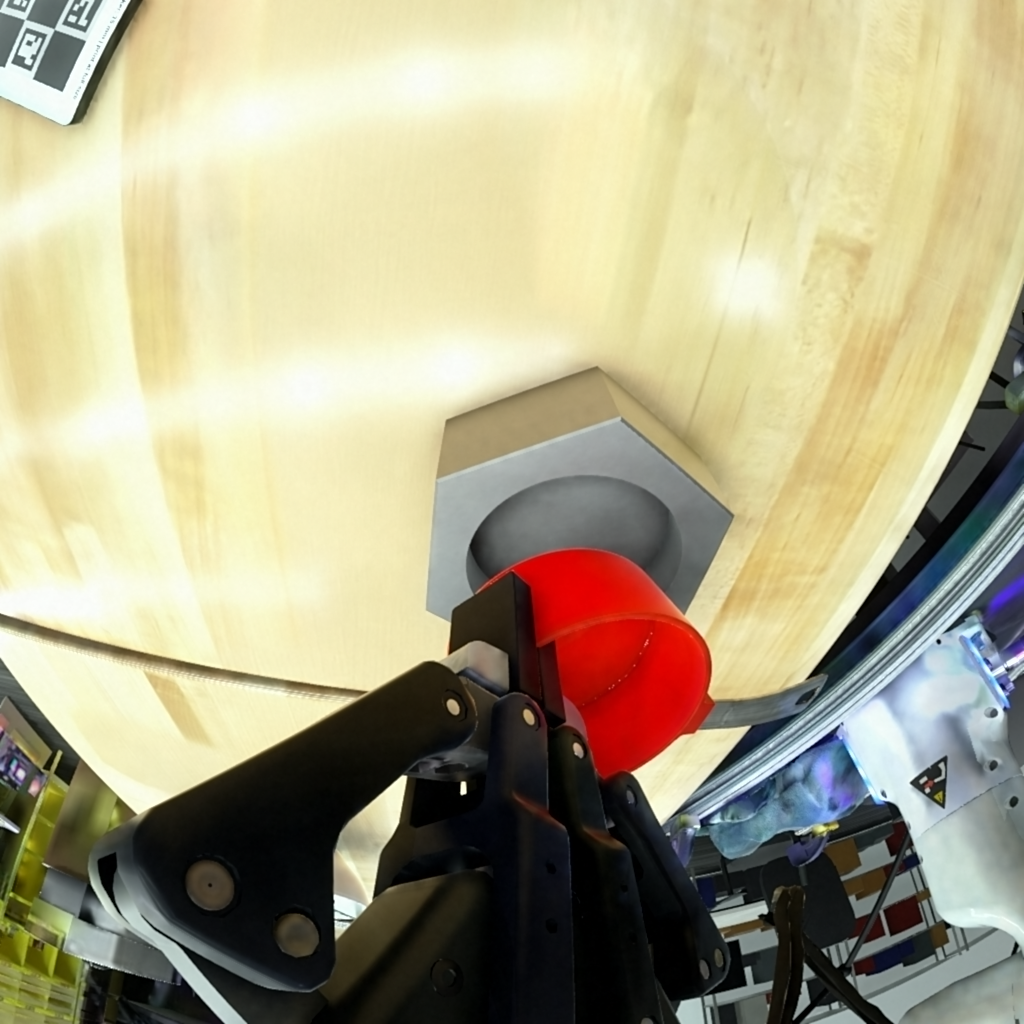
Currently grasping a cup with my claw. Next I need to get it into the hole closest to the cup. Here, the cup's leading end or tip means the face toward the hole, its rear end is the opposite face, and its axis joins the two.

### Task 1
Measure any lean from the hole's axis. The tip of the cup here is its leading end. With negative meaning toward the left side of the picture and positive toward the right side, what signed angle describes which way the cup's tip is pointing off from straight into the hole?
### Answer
-14°
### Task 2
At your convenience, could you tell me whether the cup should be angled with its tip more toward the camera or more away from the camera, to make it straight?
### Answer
Toward
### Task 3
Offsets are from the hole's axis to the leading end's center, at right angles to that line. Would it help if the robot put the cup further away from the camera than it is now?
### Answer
No
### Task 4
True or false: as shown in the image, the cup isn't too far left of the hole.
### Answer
False
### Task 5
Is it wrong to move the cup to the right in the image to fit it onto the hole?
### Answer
No
